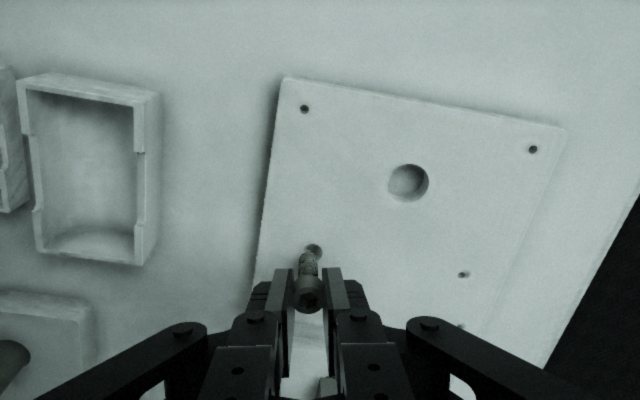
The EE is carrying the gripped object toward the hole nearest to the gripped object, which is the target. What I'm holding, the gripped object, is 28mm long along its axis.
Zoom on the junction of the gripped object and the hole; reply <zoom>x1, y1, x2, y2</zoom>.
<zoom>260, 220, 360, 320</zoom>
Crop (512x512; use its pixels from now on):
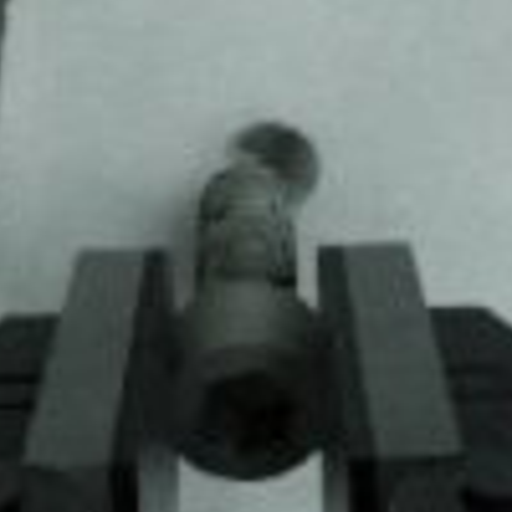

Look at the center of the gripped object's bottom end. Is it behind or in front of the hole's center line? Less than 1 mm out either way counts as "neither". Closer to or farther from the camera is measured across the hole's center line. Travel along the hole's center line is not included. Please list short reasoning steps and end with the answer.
Leading end at (246,205), hole at (267,169)
Gap along the axis ≈ 2.6 mm
Pushed straight in, it lands at (246,188)
Its miss has a component of 18.0 px away from the viewer
Scale that way ≈ 10.13 px/mm
Offset = 18.0 / 10.13 = 1.8 mm
=> behind

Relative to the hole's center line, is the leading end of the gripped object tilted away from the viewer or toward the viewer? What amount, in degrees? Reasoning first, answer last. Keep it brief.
Leading end at (246,205)
20 mm back along its center line: (247,348)
If it were straight, that would be at (246,353)
The difference has a component of 4.4 px toward the viewer
At about 10.97 px/mm, that's 4.4 / 10.97 = 0.4 mm
Its tail end leans asin(0.4 / 20) = 1° that way, so its leading end points away from the viewer
=> away, 1 degree
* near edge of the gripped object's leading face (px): (246,163)
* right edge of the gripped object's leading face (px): (294,204)
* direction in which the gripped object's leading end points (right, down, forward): [-0.03, -0.40, 0.92]
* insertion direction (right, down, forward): [-0.03, -0.42, 0.91]
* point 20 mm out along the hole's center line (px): (269,312)
